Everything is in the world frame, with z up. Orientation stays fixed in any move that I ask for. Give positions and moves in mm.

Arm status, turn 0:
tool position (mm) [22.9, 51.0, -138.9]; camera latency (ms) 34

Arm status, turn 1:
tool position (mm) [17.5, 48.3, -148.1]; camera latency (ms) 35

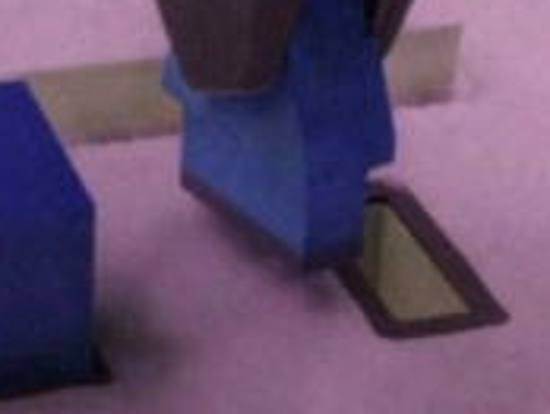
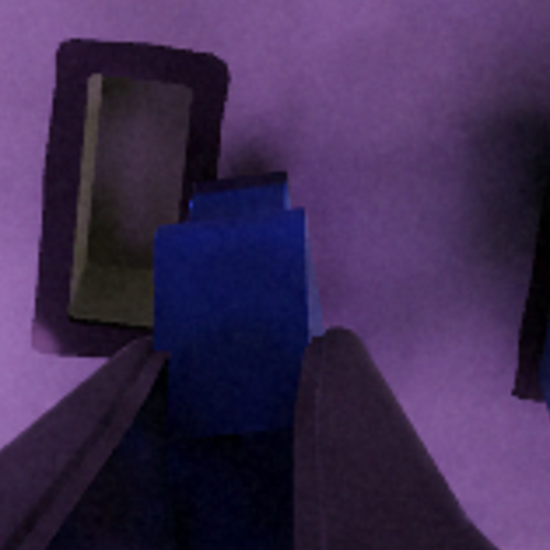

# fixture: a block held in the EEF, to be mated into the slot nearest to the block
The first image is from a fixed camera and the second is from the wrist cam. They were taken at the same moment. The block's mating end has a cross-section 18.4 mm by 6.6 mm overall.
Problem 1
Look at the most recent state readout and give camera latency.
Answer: 35 ms
